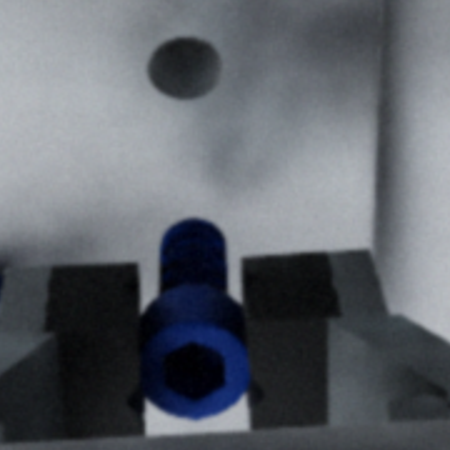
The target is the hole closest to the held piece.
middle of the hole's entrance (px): [186, 69]
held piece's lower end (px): [193, 245]
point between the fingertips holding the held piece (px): [191, 307]
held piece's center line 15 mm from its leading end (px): [193, 307]
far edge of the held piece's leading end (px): [193, 273]
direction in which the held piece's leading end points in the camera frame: [-0.06, -0.41, 0.91]
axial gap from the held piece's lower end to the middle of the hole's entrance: 9.4 mm
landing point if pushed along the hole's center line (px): [192, 197]

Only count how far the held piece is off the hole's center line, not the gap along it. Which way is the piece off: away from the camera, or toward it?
away

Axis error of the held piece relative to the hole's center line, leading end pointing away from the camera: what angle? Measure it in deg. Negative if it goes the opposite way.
12

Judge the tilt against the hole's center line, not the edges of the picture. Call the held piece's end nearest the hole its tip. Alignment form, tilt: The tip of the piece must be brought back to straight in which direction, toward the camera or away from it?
The tip must be brought back 12° toward the camera.

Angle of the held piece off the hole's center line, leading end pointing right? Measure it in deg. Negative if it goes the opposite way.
0
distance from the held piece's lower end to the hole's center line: 19.8 mm
